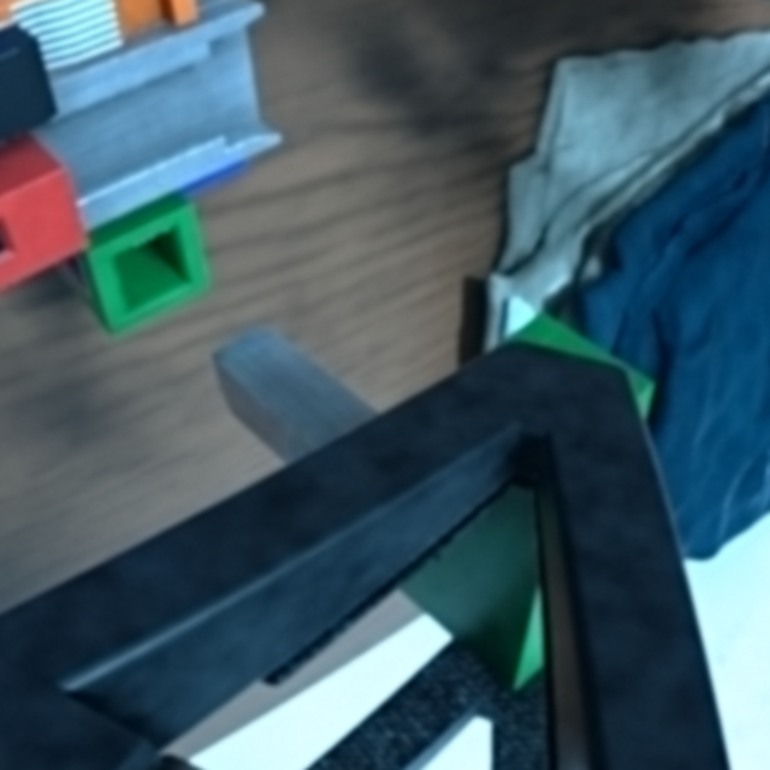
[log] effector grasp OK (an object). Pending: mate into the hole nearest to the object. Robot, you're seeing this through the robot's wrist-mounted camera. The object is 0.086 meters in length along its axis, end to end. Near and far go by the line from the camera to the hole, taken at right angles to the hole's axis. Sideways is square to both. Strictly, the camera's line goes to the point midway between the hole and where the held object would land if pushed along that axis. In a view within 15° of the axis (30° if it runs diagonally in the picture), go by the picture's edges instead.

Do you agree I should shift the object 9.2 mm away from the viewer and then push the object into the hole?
Not yet. That move goes the wrong way. Tilt the object's back end 3 deg to the left, pivoting on its leading end. Move the object 9.2 mm toward the viewer. Then slide it straight in.
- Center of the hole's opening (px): (151, 271)
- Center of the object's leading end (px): (236, 358)
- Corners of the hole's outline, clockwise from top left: (111, 258), (177, 226), (190, 284), (127, 316)
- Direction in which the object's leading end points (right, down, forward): [-0.60, -0.47, 0.64]
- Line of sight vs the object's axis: 50 deg
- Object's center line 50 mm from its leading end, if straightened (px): (390, 512)
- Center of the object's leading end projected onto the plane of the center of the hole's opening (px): (172, 294)
